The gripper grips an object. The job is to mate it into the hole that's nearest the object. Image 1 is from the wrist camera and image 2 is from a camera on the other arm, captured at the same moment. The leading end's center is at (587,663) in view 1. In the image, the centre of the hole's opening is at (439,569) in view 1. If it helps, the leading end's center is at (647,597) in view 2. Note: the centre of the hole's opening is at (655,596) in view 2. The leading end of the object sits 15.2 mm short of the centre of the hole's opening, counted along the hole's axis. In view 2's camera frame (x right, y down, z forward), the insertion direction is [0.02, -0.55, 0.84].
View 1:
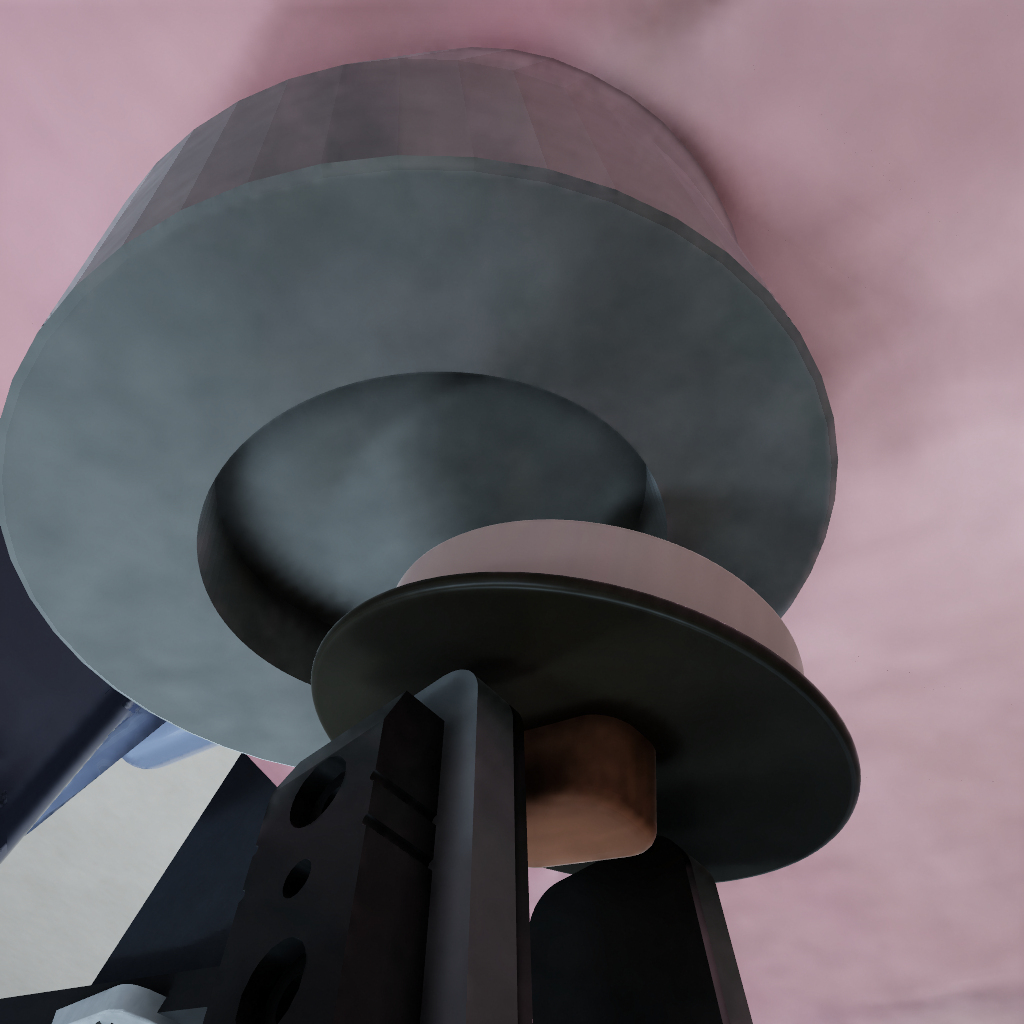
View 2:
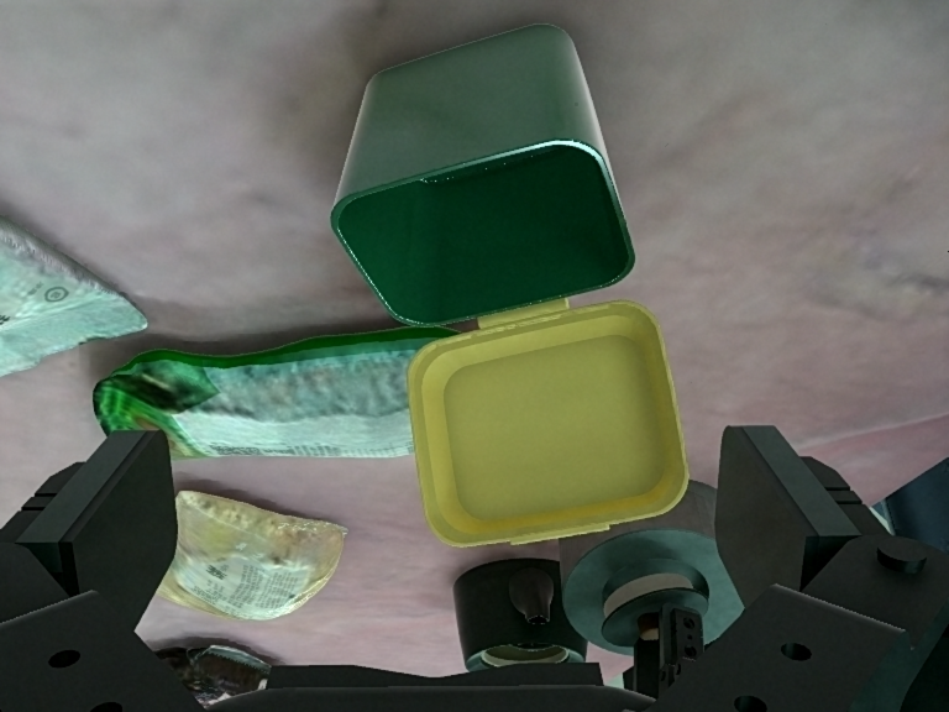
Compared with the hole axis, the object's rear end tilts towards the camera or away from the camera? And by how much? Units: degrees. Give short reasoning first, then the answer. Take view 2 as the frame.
If it were straight, the object would be seen about 48° from end-on
It's seen about 64° from end-on
Its rear end leans 64 - 48 = 16° away from the camera, so its leading end points towards the camera
Answer: Away, 16°
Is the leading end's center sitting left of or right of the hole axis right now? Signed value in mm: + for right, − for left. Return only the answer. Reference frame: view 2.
-4.3
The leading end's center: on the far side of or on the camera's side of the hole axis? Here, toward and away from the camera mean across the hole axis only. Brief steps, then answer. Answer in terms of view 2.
View 2: leading end at (647,597), hole at (655,596)
View 1: leading end at (587,663), hole at (439,569)
Let g be the gap along the axis, d the offset away from view 2's camera, and s the offset to the right in view 2
s ≈ -4.3 mm
In view 2 it looks -0.3 mm out along the axis: 0.74 g + 0.67 d = -0.3
In view 1 it looks 17.5 mm across the axis (right is positive): -0.94 d - 0.35 s = 17.5
Solving: g = 15.0 mm, d = -17.0 mm
Answer: Camera's side
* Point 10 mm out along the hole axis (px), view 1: (441,627)
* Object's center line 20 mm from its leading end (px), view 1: (556,818)
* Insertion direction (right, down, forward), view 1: [-0.09, -0.66, 0.74]
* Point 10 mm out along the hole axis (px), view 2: (657,610)
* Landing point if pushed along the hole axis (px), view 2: (643,576)
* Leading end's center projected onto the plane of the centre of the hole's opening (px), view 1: (569,574)
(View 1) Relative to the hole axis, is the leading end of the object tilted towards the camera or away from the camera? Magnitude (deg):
Towards, 2°
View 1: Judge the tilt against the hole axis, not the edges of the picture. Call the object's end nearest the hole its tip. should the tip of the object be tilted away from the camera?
yes
